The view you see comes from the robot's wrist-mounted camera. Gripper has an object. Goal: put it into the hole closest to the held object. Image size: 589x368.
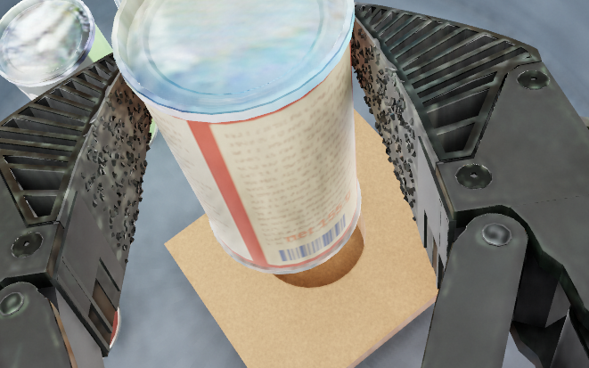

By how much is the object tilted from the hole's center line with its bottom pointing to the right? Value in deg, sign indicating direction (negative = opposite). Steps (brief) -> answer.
Bottom at (283, 201)
50 mm back along its center line: (259, 115)
If it were straight, that would be at (262, 139)
The difference has a component of 4.0 px to the left
At about 3.84 px/mm, that's 4.0 / 3.84 = 1.0 mm
Its rear end leans asin(1.0 / 50) = 1° that way, so its bottom points to the right
So: +1

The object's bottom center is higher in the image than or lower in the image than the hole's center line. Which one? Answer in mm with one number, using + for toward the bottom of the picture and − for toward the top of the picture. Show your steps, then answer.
Bottom at (283, 201), hole at (309, 231)
Gap along the axis ≈ 81.3 mm
Pushed straight in, it lands at (302, 257)
Its miss has a component of 25.8 px toward the bottom of the picture
Scale that way ≈ 2.12 px/mm
Offset = 25.8 / 2.12 = 12.2 mm
So: +12.2

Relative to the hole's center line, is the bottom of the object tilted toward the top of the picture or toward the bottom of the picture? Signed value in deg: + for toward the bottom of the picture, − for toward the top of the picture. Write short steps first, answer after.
Bottom at (283, 201)
50 mm back along its center line: (259, 115)
If it were straight, that would be at (262, 139)
The difference has a component of 24.5 px toward the top of the picture
At about 3.49 px/mm, that's 24.5 / 3.49 = 7.0 mm
Its rear end leans asin(7.0 / 50) = 8° that way, so its bottom points toward the bottom of the picture
So: +8
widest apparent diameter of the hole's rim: 112 px
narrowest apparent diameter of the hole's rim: 108 px
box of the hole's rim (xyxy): [253, 179, 365, 287]
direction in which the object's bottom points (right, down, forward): [0.17, 0.51, 0.84]
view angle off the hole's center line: 16°
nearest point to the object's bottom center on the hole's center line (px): (293, 166)
